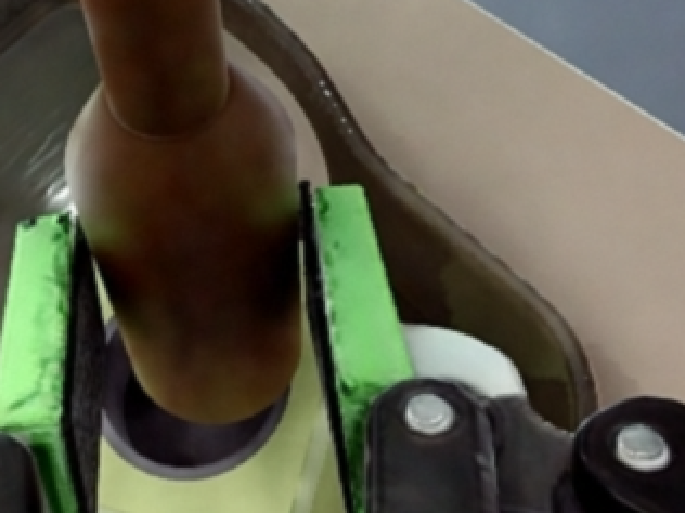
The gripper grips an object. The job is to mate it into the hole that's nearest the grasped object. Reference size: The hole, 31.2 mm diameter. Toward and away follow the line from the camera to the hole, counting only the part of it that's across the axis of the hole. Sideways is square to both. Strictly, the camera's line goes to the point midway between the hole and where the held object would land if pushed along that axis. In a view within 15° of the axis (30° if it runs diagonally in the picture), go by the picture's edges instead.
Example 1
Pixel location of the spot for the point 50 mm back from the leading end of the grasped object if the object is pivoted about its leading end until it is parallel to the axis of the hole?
(161, 224)

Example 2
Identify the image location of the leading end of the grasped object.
(216, 340)

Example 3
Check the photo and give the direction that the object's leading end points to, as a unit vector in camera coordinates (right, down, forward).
[0.08, 0.55, 0.83]

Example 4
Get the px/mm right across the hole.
5.9

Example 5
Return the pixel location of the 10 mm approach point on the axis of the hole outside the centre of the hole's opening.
(178, 358)

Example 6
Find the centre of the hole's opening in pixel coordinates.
(188, 374)

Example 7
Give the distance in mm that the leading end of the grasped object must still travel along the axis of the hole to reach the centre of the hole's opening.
13 mm

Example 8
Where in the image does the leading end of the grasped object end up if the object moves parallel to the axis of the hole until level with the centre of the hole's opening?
(226, 362)

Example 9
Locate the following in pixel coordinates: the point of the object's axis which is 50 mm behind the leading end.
(186, 185)

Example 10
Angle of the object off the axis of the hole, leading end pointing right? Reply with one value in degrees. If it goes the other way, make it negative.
-6

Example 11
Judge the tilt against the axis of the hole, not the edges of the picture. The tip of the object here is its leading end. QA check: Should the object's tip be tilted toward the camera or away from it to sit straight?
The tip should be tilted 4° away from the camera.

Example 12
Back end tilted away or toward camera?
away

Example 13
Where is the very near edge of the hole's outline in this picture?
(231, 455)

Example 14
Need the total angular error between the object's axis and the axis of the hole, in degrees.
7°
